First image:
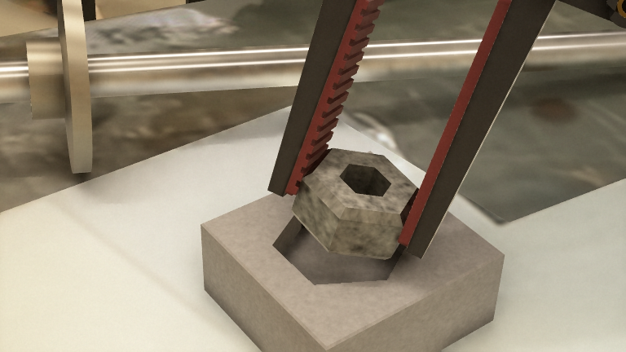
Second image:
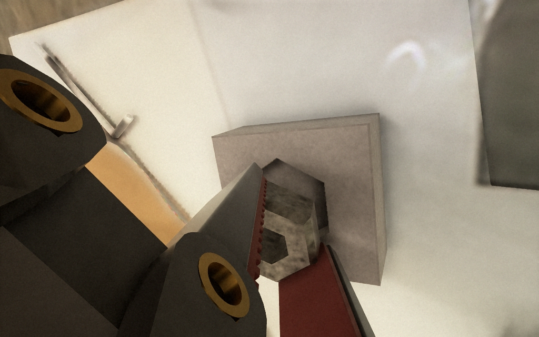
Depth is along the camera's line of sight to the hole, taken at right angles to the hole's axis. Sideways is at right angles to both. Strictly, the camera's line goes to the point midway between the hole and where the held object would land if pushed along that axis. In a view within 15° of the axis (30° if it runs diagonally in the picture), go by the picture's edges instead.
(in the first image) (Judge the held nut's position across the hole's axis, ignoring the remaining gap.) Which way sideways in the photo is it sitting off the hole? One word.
right
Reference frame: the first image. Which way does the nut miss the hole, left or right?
right
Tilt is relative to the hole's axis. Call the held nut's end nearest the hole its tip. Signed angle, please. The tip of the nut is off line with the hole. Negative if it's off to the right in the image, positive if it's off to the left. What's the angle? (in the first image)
13°
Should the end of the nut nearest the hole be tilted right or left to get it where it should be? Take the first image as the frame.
right
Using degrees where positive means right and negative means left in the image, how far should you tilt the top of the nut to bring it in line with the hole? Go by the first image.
-13°
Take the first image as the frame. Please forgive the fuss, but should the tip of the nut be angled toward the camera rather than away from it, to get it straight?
No
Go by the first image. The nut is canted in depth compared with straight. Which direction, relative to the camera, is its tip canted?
Toward the camera
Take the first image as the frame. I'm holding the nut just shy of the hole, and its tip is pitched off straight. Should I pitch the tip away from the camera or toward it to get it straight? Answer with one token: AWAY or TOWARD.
AWAY
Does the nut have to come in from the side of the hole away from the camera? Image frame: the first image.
No
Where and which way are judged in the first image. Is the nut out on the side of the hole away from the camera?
No
